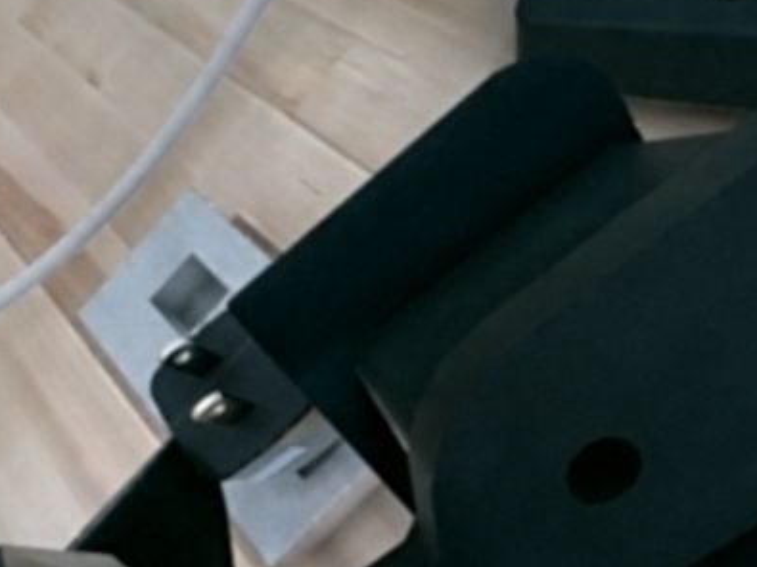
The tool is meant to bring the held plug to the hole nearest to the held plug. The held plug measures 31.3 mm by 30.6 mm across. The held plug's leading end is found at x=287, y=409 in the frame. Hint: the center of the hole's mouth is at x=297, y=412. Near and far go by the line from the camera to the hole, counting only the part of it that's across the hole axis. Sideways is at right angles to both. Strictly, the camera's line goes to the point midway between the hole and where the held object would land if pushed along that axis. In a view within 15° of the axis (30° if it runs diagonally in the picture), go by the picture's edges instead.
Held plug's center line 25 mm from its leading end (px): x=251, y=398
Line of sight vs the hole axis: 22°
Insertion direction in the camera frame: [0.36, 0.23, 0.91]
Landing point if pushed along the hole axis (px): x=302, y=416
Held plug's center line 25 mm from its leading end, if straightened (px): x=248, y=392
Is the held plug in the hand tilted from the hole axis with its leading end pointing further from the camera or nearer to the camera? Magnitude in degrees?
Further, 3°
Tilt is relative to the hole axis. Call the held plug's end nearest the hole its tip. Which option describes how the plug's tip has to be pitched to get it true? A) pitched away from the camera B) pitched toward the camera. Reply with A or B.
B
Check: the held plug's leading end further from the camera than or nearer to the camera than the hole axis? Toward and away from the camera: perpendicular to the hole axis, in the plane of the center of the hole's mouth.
Nearer
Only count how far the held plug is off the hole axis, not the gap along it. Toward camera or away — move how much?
2.2 mm away from the camera.
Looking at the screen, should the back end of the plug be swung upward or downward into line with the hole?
upward
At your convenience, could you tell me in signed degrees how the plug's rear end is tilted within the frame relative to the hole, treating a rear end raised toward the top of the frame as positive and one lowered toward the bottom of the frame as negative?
-2°
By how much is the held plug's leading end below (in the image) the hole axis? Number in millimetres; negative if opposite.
+0.5
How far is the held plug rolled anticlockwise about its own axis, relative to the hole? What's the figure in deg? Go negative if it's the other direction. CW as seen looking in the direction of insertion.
-8
